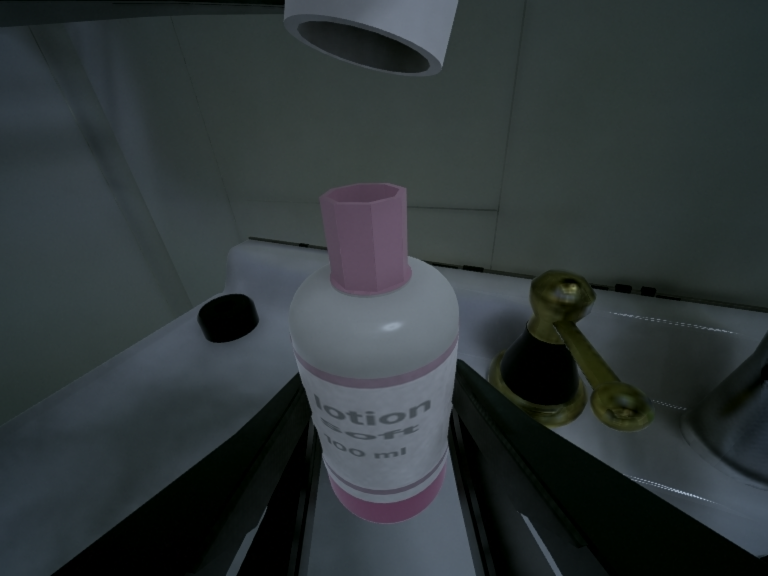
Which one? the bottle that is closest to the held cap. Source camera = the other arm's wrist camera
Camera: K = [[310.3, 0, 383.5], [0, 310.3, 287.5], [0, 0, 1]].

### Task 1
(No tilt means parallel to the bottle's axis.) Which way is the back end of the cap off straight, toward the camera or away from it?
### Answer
Away from the camera, by 5.5°.
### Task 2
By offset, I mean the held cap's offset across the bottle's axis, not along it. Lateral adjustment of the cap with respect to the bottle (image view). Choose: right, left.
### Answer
Left
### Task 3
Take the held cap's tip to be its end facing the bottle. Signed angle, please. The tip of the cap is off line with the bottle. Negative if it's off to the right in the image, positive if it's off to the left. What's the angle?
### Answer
16.1°
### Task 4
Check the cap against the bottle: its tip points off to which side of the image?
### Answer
Left
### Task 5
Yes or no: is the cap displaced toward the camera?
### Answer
Yes
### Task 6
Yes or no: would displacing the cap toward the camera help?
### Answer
No
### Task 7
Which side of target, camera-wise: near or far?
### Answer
Near.
